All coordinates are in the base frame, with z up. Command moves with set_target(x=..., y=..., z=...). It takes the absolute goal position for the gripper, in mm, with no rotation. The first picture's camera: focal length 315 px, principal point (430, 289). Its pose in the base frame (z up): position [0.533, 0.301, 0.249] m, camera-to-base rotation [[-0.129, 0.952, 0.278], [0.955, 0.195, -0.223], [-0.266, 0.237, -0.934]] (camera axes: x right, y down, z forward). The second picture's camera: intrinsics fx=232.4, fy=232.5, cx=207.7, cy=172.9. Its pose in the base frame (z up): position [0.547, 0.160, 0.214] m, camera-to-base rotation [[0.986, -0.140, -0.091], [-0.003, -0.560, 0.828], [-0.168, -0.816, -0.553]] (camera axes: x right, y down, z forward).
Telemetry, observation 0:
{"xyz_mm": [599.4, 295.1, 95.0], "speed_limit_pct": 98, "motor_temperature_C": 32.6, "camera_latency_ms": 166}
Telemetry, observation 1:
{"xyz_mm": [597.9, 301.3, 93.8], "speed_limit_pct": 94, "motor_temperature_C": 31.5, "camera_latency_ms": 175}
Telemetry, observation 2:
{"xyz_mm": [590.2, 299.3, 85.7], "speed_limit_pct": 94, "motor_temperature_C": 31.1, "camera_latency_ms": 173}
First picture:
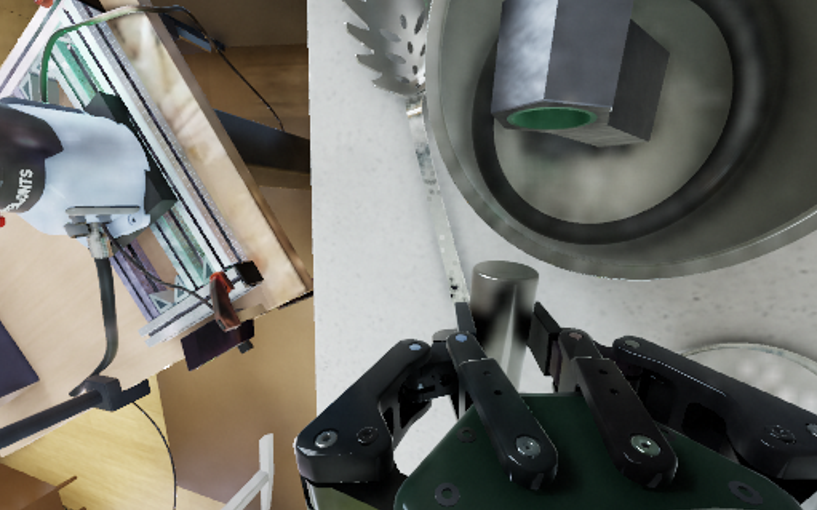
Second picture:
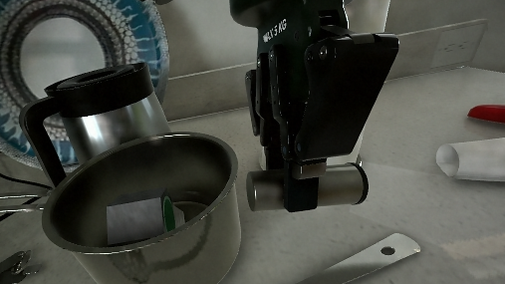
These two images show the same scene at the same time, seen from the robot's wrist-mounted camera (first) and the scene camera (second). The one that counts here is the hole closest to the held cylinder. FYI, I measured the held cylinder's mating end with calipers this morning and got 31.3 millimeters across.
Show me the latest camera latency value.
173 ms
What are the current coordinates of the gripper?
[590.2, 299.3, 85.7]
